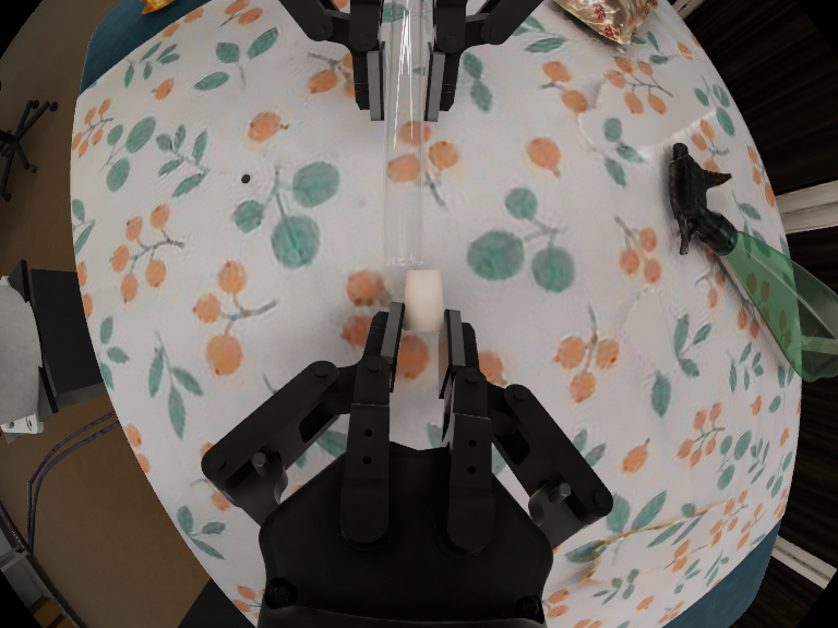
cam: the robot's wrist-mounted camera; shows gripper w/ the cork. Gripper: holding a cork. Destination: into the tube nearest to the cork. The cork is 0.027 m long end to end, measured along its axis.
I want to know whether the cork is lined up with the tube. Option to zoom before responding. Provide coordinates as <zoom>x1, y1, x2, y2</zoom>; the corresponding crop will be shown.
<zoom>320, 220, 480, 380</zoom>
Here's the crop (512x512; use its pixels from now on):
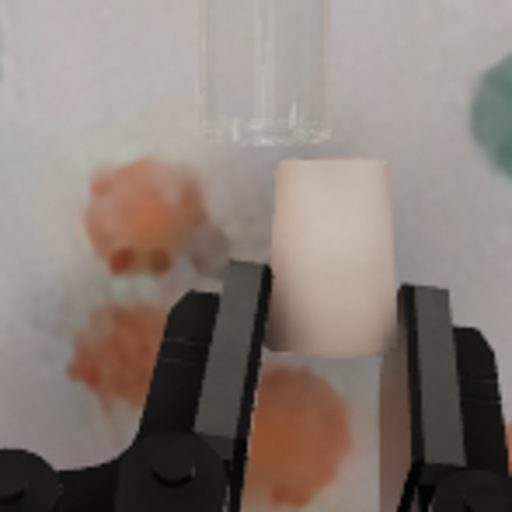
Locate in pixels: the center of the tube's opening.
(263, 136)
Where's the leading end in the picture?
(333, 161)
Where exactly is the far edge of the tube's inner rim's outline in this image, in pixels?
(264, 143)
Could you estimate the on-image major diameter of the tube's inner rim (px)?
120 px
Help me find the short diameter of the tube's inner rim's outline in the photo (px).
14 px
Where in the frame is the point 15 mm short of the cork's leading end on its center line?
(332, 265)
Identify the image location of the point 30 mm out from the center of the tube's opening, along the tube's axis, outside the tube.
(262, 348)
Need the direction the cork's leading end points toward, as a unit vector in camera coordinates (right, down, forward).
[0.01, -1.00, -0.07]
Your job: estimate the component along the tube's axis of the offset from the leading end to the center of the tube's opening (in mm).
3.3 mm
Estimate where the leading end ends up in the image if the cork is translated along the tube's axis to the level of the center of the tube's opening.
(333, 138)
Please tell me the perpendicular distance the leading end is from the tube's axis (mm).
10.1 mm
